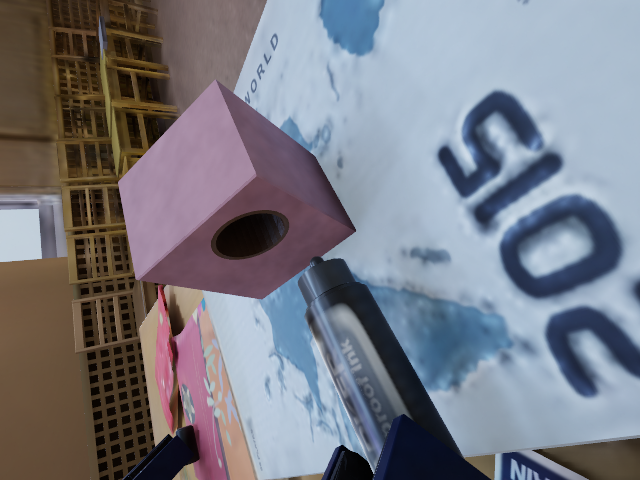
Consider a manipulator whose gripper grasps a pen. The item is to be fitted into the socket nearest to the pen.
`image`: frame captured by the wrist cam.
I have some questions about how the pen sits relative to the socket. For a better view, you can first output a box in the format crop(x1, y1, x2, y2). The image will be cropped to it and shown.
crop(90, 120, 450, 480)
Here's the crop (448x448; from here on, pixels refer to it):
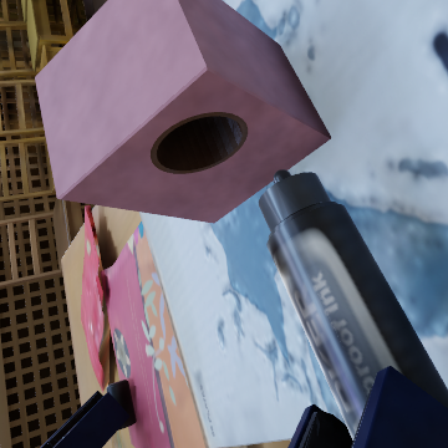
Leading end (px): (278, 171)
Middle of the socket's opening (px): (200, 145)
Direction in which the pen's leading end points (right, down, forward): [-0.42, -0.79, 0.44]
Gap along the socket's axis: 12.1 mm
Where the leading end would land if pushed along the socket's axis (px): (261, 133)
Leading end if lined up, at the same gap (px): (216, 185)
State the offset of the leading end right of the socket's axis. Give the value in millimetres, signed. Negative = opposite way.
+15.1
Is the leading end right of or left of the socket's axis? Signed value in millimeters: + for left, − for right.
-15.1
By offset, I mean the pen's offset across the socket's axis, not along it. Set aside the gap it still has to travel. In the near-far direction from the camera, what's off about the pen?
It's too far from the camera.
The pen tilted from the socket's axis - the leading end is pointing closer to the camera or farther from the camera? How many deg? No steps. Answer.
1.8° closer
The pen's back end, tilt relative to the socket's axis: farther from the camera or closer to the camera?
Farther
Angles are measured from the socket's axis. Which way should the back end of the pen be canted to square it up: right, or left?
It should be canted left.
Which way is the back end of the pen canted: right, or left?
It's canted right.
